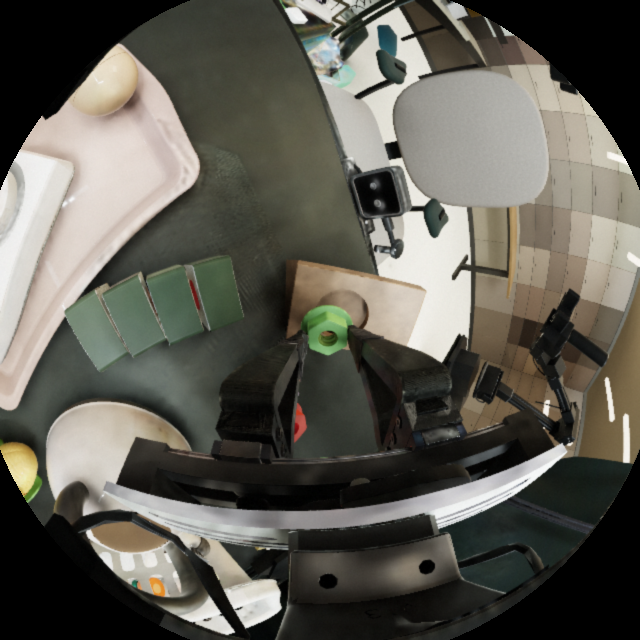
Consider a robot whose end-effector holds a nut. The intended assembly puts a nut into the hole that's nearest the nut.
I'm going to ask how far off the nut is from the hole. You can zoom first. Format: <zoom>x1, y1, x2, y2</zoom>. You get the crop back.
<zoom>250, 250, 410, 410</zoom>
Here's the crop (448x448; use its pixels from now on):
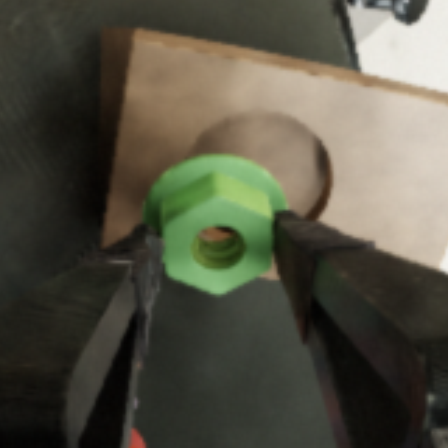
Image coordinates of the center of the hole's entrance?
(257, 183)
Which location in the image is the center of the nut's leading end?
(214, 216)
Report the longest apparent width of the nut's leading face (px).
145 px
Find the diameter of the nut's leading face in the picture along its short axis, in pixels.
121 px
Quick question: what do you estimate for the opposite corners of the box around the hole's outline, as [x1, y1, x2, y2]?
[180, 110, 332, 250]
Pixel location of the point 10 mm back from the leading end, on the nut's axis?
(217, 240)
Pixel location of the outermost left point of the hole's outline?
(181, 195)
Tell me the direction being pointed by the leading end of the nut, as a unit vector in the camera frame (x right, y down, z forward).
[-0.04, -0.52, 0.85]
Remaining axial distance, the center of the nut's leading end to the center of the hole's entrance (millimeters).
16 mm
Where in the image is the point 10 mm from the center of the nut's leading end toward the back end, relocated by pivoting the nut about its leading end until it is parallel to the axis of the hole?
(216, 236)
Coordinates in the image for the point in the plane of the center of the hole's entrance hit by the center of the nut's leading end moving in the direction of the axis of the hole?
(212, 188)
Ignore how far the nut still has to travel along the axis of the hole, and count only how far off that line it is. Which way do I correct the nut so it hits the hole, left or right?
right
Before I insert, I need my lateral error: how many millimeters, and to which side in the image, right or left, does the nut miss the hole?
12 mm, left
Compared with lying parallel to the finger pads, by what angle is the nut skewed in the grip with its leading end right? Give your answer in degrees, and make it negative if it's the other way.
-1
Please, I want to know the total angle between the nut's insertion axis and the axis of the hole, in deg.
7°
